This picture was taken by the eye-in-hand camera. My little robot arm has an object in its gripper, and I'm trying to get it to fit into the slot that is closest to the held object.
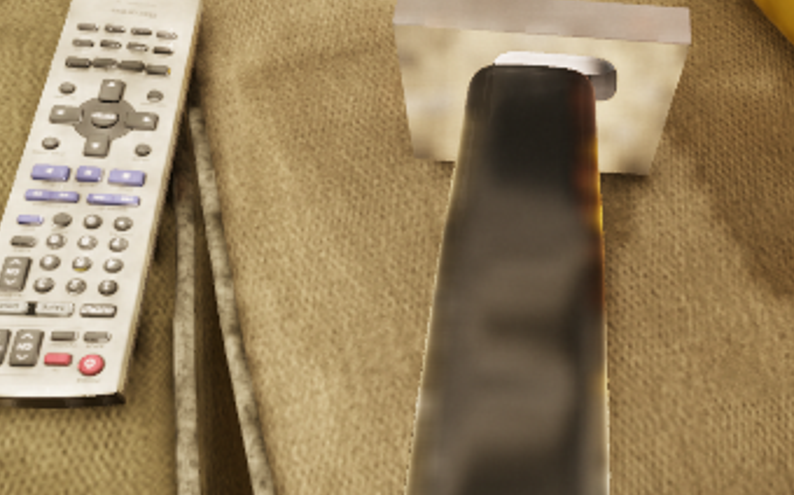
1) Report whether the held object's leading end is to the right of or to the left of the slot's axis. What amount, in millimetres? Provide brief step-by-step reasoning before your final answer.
Leading end at (532, 82), slot at (553, 78)
Gap along the axis ≈ 5.4 mm
Pushed straight in, it lands at (533, 70)
Its miss has a component of 20.8 px left
Scale that way ≈ 2.94 px/mm
Offset = 20.8 / 2.94 = 7.1 mm
Final answer: Left, 7.1 mm
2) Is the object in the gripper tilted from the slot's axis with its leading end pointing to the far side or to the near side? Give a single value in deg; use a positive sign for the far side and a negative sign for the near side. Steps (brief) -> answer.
If it were straight, the object would be seen about 47° from end-on
It's seen about 40° from end-on
Its rear end leans 47 - 40 = 7° to the near side, so its leading end points to the far side
Final answer: +7
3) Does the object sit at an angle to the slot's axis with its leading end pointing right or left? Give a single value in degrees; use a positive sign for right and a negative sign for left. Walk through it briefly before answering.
Leading end at (532, 82)
50 mm back along its center line: (525, 196)
If it were straight, that would be at (523, 207)
The difference has a component of 1.4 px right
At about 3.31 px/mm, that's 1.4 / 3.31 = 0.4 mm
Its rear end leans asin(0.4 / 50) = 0° that way
Final answer: 0
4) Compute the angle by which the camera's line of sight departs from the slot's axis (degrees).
46°
